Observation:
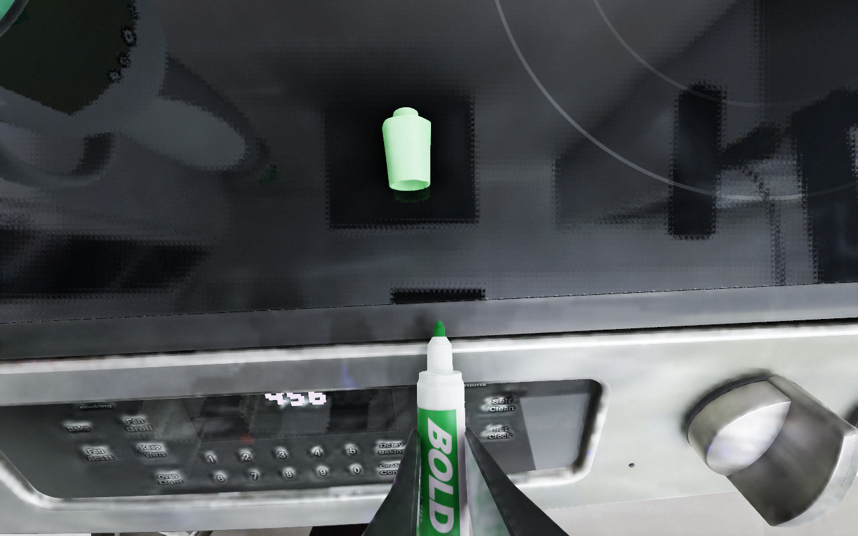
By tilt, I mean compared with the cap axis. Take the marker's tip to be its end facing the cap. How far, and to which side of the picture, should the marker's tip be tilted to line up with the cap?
2° to the left

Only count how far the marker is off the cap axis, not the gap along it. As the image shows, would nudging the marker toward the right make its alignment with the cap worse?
Yes

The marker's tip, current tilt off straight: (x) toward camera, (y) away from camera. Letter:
y

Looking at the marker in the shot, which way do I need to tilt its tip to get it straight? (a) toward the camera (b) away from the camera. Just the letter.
a

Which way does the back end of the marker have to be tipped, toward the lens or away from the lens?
Away from the lens
